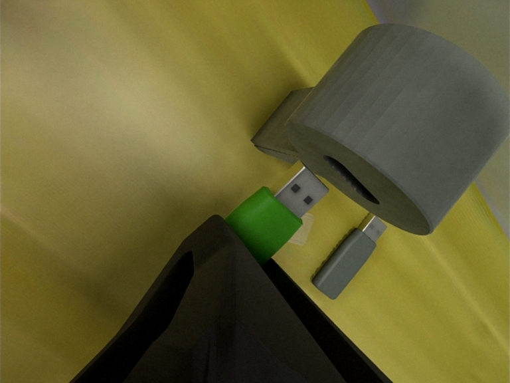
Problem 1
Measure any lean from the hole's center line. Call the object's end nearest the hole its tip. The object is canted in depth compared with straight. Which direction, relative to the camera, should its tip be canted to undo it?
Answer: Away from the camera
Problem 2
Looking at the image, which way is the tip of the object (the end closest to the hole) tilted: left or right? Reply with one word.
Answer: right
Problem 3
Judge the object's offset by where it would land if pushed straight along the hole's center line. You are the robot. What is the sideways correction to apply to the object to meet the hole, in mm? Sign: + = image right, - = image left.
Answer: +8.4 mm
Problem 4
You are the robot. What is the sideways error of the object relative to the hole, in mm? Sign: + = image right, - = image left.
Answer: -8.4 mm
